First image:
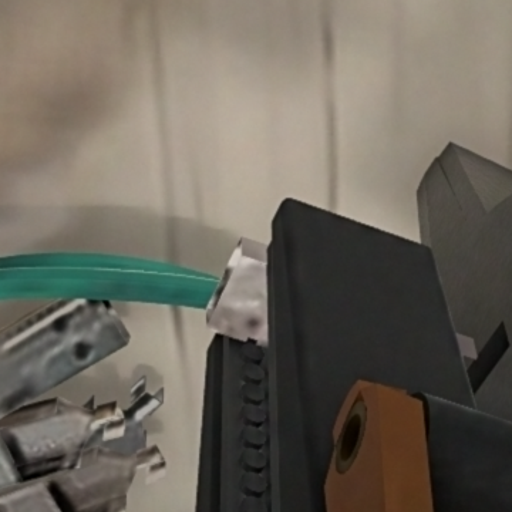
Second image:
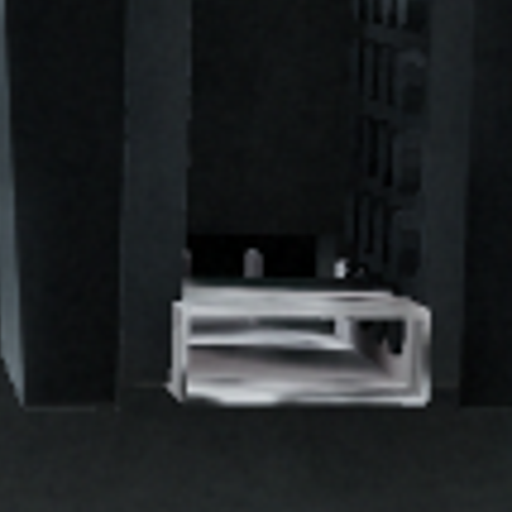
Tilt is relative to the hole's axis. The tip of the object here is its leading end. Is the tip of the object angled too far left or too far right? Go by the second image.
Too far left
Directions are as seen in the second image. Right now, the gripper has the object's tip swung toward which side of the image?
Left
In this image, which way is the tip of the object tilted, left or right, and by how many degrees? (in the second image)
Left, 6 degrees
